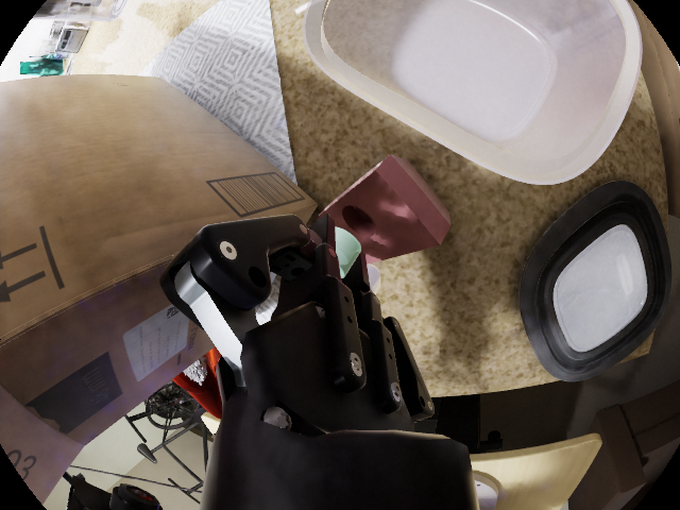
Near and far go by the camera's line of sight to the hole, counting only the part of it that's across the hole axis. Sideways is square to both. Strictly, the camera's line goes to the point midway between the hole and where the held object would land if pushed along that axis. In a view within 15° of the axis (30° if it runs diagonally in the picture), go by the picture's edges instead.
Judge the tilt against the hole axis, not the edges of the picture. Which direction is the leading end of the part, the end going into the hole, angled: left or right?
left
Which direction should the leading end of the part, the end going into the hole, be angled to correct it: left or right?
right
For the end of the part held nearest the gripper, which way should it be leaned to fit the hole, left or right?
left
